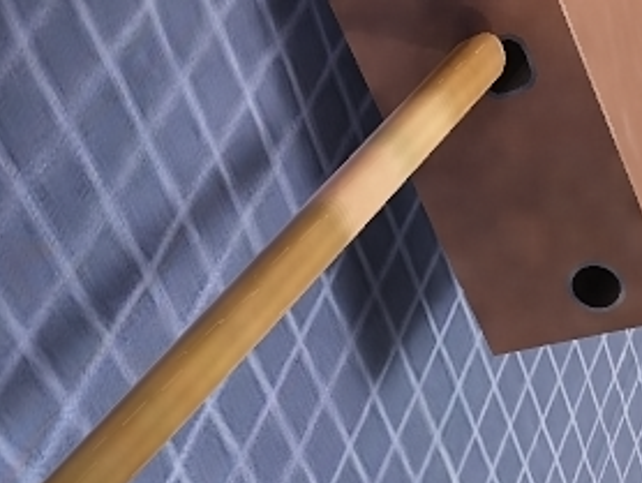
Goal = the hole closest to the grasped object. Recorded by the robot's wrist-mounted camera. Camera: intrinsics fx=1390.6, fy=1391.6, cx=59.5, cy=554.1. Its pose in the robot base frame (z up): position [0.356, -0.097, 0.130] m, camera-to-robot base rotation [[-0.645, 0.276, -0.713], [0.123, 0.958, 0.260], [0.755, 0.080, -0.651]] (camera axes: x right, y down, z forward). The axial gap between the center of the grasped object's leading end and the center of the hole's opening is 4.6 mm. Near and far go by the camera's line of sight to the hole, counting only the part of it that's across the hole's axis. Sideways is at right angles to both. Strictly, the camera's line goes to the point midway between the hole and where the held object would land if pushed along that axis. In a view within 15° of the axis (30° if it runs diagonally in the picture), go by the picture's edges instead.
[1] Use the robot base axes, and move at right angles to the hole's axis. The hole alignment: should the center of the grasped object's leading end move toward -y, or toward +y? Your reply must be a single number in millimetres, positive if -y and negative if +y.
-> -4.2
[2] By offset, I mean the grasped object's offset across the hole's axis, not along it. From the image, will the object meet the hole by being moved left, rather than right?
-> No
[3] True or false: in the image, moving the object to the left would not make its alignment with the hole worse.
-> False
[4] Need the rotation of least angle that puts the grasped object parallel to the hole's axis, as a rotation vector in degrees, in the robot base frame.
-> [0, -1, 0]
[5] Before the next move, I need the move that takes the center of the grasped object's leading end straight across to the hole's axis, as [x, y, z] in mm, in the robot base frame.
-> [-1.8, 4.2, -0.2]
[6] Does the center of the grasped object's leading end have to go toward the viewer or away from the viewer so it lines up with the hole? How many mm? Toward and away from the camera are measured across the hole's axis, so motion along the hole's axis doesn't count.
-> 3.0 mm away
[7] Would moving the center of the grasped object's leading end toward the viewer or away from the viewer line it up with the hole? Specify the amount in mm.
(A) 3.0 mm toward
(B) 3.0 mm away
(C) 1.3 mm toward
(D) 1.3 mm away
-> B
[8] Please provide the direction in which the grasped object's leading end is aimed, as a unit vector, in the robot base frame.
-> [-0.93, -0.38, 0.01]
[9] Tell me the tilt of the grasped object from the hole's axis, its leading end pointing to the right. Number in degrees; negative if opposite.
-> +1
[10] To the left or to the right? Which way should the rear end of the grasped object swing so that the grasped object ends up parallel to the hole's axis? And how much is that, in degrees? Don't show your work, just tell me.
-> 1° right
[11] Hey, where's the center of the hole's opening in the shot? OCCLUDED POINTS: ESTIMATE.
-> [503, 67]
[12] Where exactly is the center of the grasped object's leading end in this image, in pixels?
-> [487, 50]
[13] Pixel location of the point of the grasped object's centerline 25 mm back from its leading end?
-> [418, 124]
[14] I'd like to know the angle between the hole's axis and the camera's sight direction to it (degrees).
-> 31
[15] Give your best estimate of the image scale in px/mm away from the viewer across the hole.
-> 6.2
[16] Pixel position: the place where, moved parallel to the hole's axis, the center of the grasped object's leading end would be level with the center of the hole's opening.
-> [498, 38]
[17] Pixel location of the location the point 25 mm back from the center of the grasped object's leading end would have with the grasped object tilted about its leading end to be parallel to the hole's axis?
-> [420, 125]
